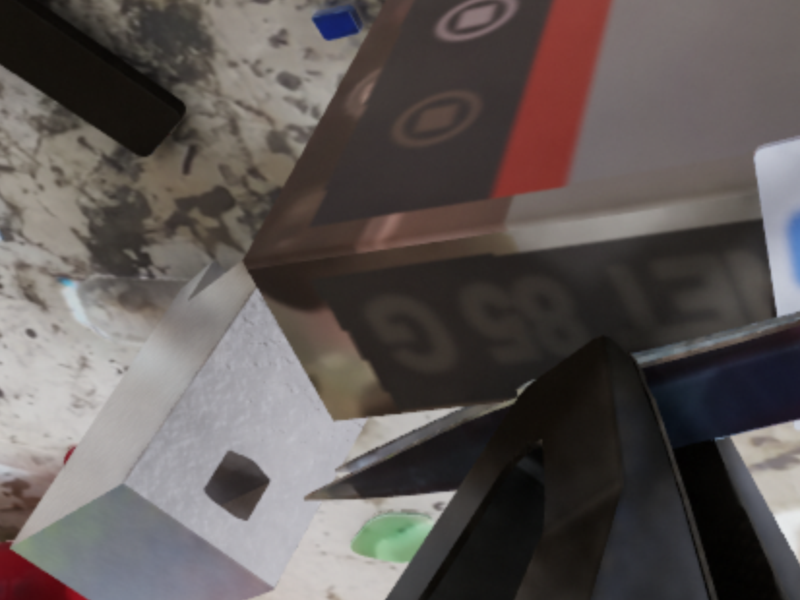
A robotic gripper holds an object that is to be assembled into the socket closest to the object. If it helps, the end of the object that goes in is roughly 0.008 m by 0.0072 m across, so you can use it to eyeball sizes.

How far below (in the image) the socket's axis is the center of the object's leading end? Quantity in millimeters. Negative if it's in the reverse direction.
5.8
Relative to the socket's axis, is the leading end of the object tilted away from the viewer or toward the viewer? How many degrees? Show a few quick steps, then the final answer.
If it were straight, the object would be seen about 32° from end-on
It's seen about 25° from end-on
Its back end leans 32 - 25 = 7° toward the viewer, so its leading end points away from the viewer
So: Away, 7°
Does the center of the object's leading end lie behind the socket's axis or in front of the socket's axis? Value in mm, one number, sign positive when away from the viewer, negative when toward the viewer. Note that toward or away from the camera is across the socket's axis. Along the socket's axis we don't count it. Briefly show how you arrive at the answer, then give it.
Leading end at (321, 484), socket at (238, 484)
Gap along the axis ≈ 17.8 mm
Pushed straight in, it lands at (268, 507)
Its miss has a component of 18.2 px away from the viewer
Scale that way ≈ 5.44 px/mm
Offset = 18.2 / 5.44 = 3.3 mm
So: 3.3
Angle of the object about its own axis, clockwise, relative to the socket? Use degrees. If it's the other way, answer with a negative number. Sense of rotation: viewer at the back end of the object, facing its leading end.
16
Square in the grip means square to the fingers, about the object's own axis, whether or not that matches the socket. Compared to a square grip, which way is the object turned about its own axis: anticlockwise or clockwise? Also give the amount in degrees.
Clockwise, 19°
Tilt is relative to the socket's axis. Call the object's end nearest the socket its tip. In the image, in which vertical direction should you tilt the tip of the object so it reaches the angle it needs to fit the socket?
Down
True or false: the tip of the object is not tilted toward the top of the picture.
False
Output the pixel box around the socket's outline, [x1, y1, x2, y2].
[205, 450, 268, 520]
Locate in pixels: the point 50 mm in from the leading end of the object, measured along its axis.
(486, 443)
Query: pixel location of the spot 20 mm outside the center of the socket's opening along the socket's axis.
(296, 455)
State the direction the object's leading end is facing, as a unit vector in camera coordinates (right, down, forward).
[-0.59, 0.25, 0.77]
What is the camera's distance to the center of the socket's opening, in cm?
22.9 cm
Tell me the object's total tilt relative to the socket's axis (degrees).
8°
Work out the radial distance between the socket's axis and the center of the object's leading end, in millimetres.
6.7 mm
